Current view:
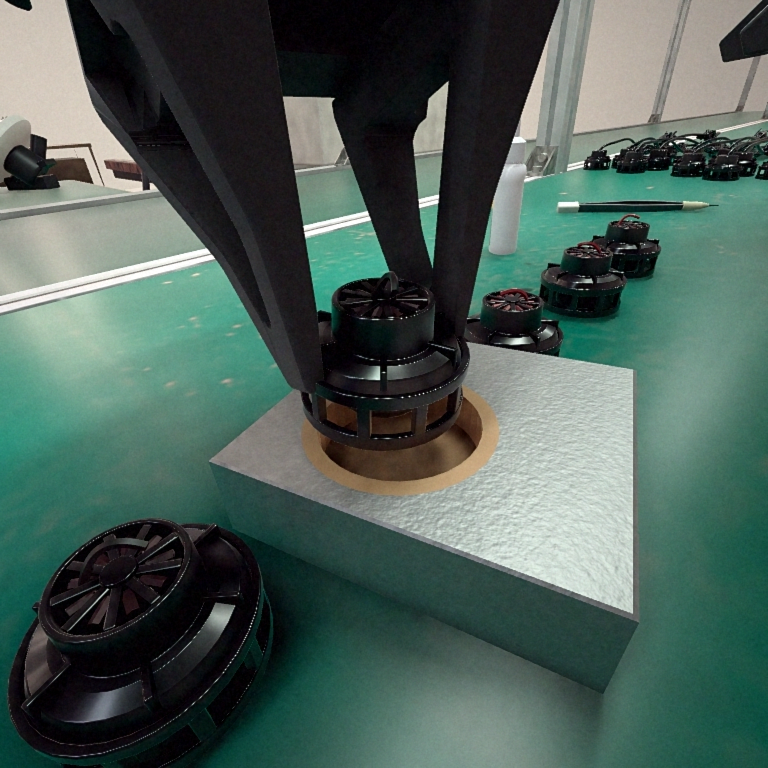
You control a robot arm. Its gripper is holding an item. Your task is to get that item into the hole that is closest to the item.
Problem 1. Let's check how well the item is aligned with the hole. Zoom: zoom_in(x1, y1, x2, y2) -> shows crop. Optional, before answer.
zoom_in(240, 210, 590, 560)
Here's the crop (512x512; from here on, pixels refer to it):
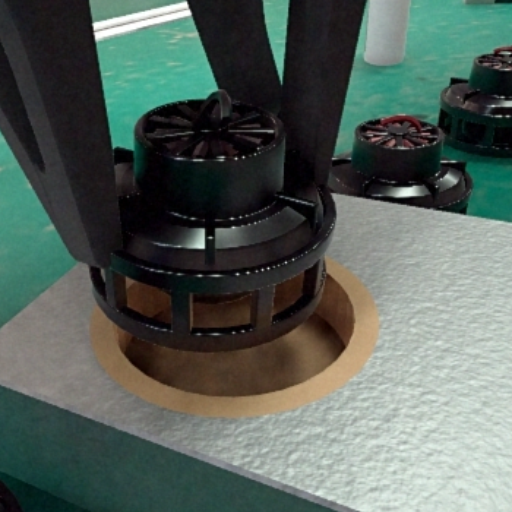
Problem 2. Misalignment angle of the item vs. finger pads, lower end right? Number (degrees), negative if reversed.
1
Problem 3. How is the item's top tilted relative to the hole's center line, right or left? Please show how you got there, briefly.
Lower end at (207, 271)
30 mm back along its center line: (210, 99)
If it were straight, that would be at (196, 95)
The difference has a component of 13.3 px right
At about 7.16 px/mm, that's 13.3 / 7.16 = 1.9 mm
Its top leans asin(1.9 / 30) = 4° that way, so its lower end points left
Answer: Right
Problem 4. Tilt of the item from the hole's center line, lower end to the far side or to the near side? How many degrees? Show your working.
If it were straight, the item would be seen about 56° from end-on
It's seen about 53° from end-on
Its top leans 56 - 53 = 3° to the near side, so its lower end points to the far side
Answer: Far side, 3°
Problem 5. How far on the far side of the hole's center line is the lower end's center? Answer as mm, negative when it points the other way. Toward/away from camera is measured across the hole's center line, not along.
4.8
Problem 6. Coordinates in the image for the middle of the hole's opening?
(232, 310)
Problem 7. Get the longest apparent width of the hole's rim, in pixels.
241 px
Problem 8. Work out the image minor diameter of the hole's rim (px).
149 px
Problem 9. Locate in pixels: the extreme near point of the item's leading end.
(208, 354)
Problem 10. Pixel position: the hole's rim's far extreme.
(228, 247)
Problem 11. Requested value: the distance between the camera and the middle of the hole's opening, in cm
10.2 cm
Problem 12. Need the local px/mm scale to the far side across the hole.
3.7
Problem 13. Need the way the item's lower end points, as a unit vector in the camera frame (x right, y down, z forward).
[-0.02, 0.81, 0.58]
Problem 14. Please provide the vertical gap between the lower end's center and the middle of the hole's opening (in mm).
4.6 mm
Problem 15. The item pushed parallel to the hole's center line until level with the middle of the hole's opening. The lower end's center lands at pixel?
(208, 294)
